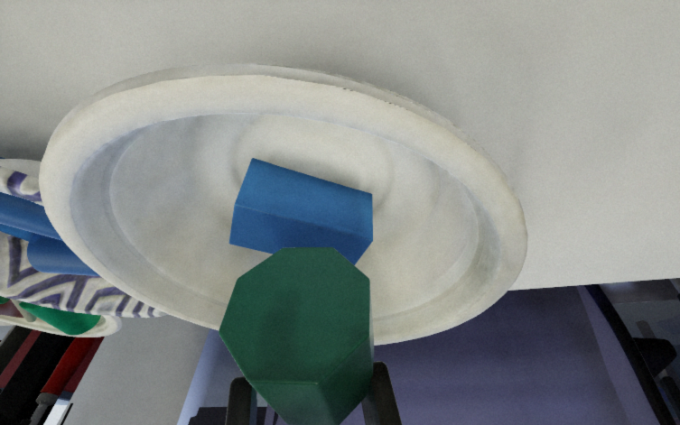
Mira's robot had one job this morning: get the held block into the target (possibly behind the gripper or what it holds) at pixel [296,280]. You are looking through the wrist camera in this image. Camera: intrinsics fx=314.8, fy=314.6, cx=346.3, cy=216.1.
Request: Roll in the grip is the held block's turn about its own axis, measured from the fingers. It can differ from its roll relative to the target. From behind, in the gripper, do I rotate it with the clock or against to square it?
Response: with
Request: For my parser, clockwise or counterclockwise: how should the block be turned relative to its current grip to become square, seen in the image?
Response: clockwise
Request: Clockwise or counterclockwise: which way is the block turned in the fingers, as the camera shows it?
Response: counterclockwise
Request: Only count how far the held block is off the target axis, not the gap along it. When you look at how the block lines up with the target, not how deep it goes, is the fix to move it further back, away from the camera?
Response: Yes
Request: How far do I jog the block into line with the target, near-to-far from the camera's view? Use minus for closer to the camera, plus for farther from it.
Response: +6.8 mm
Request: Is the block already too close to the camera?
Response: Yes
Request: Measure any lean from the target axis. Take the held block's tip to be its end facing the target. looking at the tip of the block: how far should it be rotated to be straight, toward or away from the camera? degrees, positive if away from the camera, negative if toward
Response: -5°
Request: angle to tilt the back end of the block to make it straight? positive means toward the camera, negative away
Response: -5°
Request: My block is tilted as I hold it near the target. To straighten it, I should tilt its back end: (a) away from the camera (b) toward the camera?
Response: a
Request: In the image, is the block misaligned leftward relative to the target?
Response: No
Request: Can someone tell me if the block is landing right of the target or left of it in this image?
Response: It's landing right of it.
